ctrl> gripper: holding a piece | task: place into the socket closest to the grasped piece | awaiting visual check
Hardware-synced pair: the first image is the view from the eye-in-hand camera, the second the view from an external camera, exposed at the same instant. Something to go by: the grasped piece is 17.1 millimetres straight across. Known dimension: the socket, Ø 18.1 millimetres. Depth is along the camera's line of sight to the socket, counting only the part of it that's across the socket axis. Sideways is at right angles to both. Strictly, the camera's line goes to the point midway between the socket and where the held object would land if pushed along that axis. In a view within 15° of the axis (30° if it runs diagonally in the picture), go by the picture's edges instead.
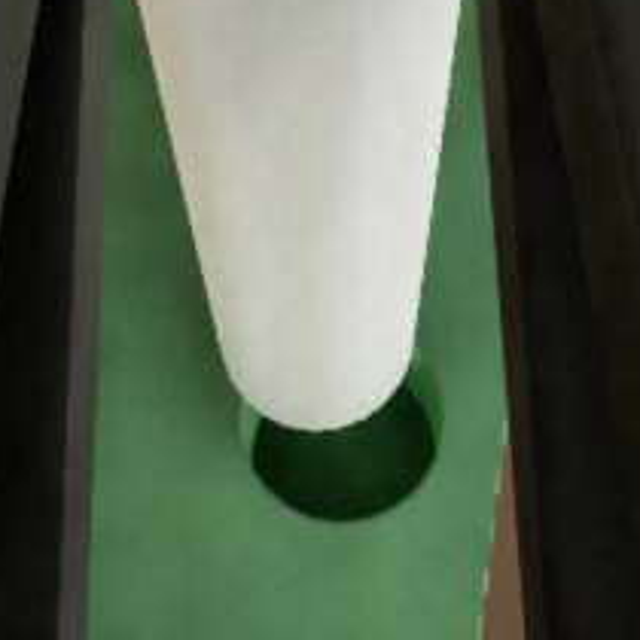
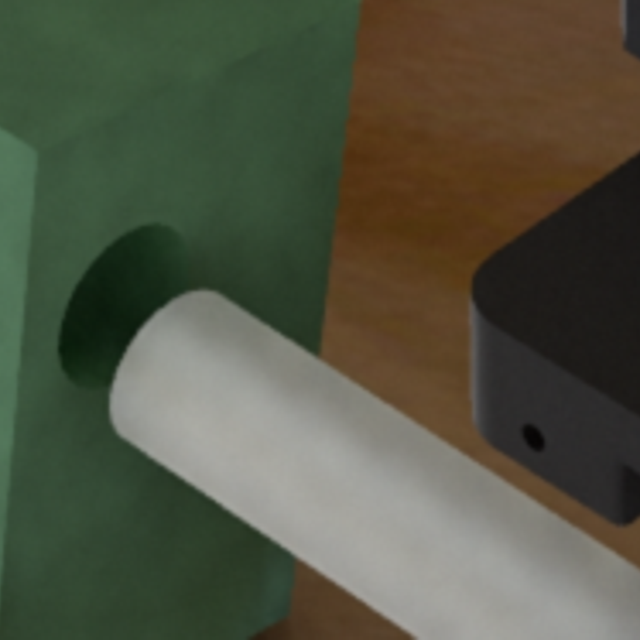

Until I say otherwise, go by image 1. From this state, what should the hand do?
Move the piece 2 mm right and 7 mm down in the image. Then slide it straight in.
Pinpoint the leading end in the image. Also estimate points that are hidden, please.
(317, 332)
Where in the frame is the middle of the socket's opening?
(341, 416)
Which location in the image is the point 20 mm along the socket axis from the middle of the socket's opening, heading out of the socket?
(339, 374)
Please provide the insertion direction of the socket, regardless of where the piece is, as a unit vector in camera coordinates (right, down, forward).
[-0.01, 0.39, 0.92]
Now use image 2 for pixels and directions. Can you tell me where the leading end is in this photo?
(172, 366)
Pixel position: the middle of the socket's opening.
(124, 306)
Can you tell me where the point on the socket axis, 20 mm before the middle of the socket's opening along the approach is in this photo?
(270, 398)
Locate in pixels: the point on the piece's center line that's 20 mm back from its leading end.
(316, 463)
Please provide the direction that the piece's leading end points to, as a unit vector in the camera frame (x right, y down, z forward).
[-0.69, -0.44, 0.58]
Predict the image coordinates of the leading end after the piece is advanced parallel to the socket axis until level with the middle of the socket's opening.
(141, 347)
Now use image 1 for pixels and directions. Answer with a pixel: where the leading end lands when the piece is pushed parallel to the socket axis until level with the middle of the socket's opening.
(318, 342)
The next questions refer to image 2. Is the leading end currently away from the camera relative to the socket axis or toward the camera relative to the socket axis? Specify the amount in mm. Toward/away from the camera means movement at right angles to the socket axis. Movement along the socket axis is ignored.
7 mm away
